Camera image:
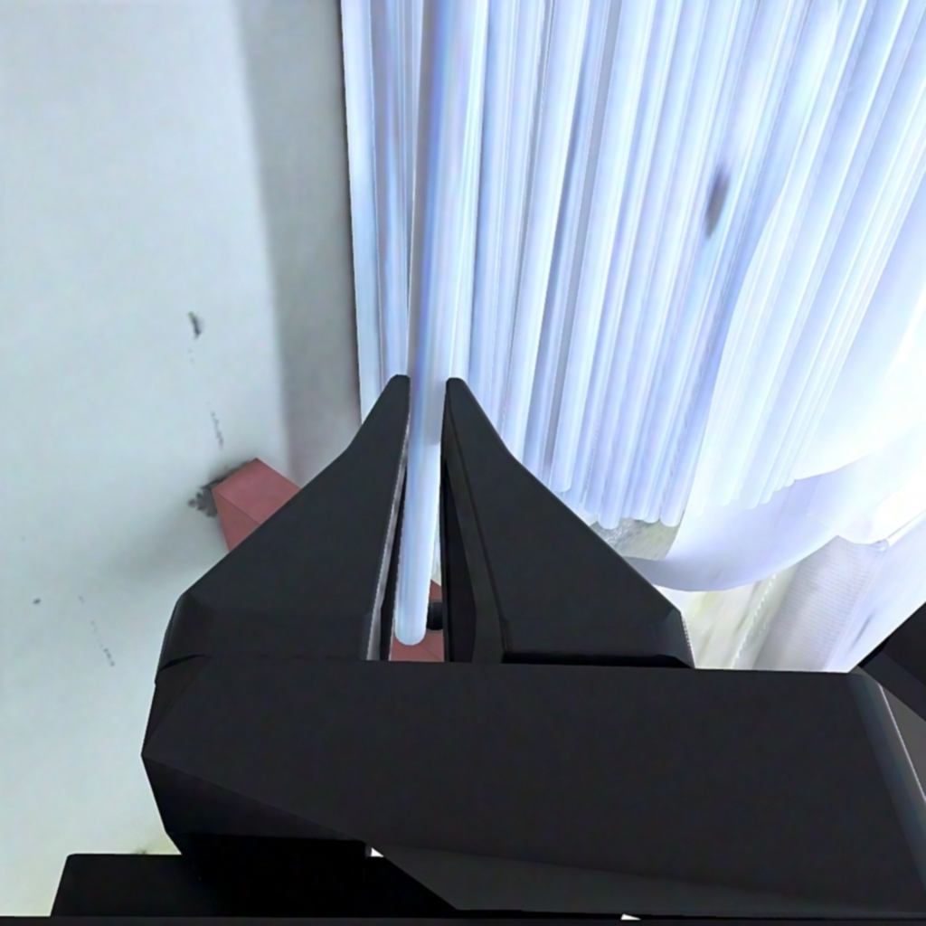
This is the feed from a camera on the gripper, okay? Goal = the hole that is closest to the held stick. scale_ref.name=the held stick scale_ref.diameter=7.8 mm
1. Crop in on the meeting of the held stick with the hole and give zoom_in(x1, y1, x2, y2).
zoom_in(330, 520, 500, 690)
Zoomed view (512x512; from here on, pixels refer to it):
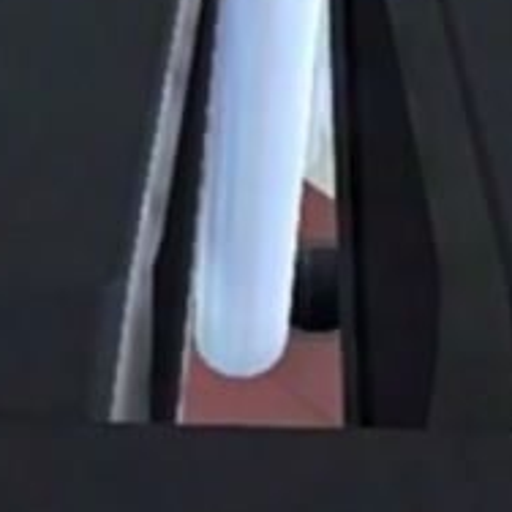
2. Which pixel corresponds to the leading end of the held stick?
[240, 338]
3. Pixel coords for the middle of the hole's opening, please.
[318, 289]
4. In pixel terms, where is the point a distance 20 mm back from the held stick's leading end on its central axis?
[249, 214]
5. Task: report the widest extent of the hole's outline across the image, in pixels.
102
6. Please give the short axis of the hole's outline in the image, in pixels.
85
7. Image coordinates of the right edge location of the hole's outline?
[370, 286]
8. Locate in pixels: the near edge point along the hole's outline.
[320, 333]
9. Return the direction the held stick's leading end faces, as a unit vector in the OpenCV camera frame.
[-0.08, 0.64, 0.77]
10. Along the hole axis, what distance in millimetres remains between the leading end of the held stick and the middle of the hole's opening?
3.4 mm
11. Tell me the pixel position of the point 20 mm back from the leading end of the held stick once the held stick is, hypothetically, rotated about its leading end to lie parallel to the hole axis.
[232, 197]
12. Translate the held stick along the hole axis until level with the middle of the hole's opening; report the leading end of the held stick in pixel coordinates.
[241, 360]
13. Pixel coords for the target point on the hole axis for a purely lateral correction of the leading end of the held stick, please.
[318, 267]
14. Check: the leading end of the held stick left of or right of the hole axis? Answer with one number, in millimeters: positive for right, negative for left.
-6.9
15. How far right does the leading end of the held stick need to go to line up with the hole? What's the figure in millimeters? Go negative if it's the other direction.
+6.9
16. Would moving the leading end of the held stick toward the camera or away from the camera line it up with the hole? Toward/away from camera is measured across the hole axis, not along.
Away
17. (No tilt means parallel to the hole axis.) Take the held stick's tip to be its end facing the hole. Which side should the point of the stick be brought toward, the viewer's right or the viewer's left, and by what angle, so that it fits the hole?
The viewer's right, 3.6°
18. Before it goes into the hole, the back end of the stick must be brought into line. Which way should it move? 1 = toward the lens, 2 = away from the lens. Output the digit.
2
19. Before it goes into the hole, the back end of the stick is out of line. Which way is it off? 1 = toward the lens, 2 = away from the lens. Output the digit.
1
